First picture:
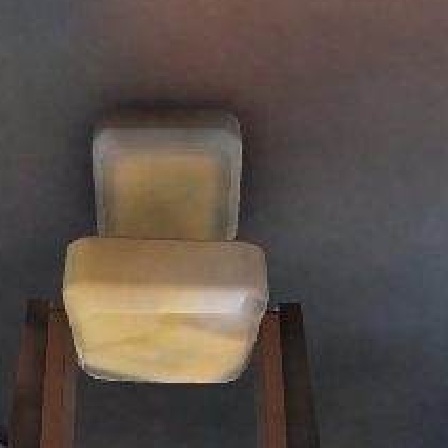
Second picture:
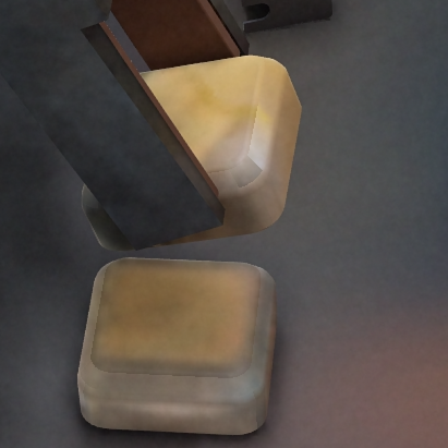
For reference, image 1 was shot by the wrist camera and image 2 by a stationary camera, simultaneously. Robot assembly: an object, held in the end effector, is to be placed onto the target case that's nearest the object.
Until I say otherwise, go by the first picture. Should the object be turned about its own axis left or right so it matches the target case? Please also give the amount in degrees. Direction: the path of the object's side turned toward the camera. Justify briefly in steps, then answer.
Across its leading end, its midline runs from (72, 282) to (255, 288)
Matched to the target case, that would run from (72, 284) to (256, 286)
So it's rolled about 2° right
So: left, 2°
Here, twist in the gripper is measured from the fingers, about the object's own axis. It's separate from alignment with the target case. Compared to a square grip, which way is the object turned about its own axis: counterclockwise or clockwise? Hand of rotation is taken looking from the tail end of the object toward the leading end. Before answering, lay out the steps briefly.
Across its leading end, its midline runs from (72, 282) to (255, 288)
Square in the fingers, that would run from (72, 284) to (256, 286)
So it's rolled about 2° clockwise
So: clockwise
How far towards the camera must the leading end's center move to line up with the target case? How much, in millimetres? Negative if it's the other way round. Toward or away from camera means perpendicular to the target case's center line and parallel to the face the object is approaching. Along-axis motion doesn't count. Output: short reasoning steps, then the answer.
The first picture: leading end at (164, 286), target case at (166, 201)
The second picture: leading end at (202, 176), target case at (176, 315)
Let g be the gap along the axis, d the offset away from the first picture's camera, and s the offset to the right in the first picture
s ≈ -0.2 mm
In the first picture it looks 15.9 mm out along the axis: 0.6 g + 0.8 d = 15.9
In the second picture it looks 6.3 mm across the axis (right is positive): -0.98 d - 0.18 s = 6.3
Solving: g = 35.0 mm, d = -6.4 mm
So: -6.4
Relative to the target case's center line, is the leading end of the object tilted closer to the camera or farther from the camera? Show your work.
If it were straight, the object would be seen about 44° from end-on
It's seen about 60° from end-on
Its tail end leans 60 - 44 = 16° farther from the camera, so its leading end points closer to the camera
So: closer
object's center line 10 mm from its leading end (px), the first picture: (164, 335)
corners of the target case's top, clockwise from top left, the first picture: (97, 143), (236, 145), (229, 251), (104, 249)
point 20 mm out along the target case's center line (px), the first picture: (165, 259)
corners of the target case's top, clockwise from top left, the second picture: (104, 253), (267, 259), (251, 380), (82, 372)
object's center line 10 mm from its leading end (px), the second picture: (183, 134)
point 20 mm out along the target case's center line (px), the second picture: (170, 236)
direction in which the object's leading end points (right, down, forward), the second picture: [0.32, 0.70, 0.63]
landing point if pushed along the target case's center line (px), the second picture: (211, 316)
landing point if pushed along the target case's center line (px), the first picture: (166, 178)
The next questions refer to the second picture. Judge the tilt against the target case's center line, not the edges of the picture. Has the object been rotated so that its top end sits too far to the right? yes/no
no
